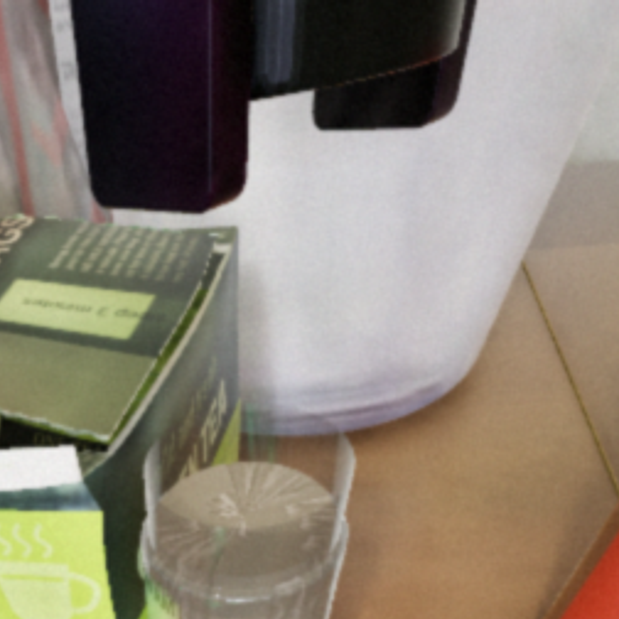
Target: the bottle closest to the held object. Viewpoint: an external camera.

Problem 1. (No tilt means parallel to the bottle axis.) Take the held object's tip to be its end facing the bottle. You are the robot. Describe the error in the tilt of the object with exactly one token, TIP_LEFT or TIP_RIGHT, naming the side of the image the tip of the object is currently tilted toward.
TIP_RIGHT

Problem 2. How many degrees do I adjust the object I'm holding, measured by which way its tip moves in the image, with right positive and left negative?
-2°

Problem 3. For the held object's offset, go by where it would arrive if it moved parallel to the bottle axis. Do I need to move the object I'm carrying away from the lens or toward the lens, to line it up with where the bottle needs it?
I need to move it toward the lens.

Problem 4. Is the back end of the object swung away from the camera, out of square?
Yes

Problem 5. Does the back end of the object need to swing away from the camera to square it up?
No
